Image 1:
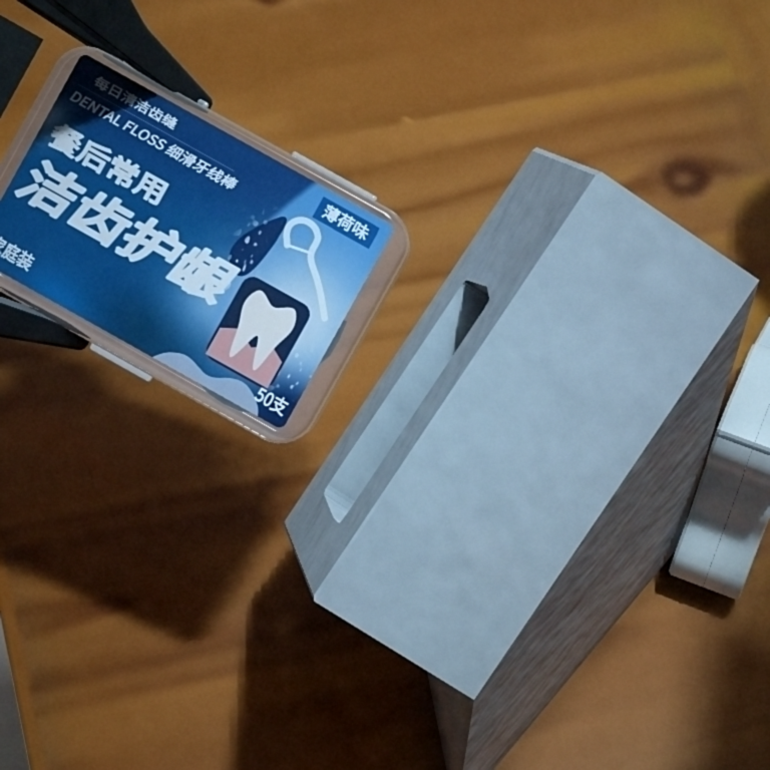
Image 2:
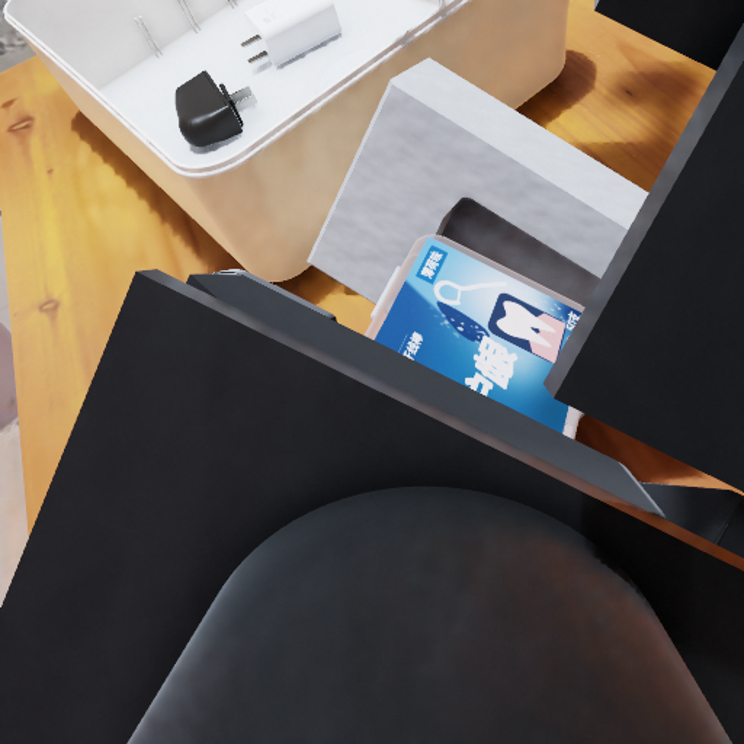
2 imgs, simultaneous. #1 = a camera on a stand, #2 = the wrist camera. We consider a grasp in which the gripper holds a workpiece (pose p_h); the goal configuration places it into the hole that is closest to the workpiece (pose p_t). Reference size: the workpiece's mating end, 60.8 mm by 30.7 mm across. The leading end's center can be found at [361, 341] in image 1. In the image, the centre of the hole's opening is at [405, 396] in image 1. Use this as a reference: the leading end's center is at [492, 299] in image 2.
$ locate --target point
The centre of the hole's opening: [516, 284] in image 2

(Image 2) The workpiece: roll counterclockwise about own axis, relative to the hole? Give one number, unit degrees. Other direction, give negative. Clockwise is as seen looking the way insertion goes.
3

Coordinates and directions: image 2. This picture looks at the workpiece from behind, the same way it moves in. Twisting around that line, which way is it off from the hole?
Counterclockwise.

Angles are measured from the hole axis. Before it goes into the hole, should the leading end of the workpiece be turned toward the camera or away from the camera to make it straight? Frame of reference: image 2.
away

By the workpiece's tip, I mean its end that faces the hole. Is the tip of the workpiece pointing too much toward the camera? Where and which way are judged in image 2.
Yes

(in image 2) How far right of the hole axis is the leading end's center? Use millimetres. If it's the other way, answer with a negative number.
-5.3

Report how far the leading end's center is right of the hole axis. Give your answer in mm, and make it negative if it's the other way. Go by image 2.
-5.3
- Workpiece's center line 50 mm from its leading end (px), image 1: [171, 237]
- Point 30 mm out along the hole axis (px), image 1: [297, 327]
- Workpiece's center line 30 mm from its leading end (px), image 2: [467, 368]
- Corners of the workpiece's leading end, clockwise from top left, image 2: [434, 228], [592, 306], [544, 363], [402, 294]
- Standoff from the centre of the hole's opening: 15.5 mm
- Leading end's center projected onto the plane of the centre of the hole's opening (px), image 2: [501, 279]
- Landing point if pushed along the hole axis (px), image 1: [416, 377]
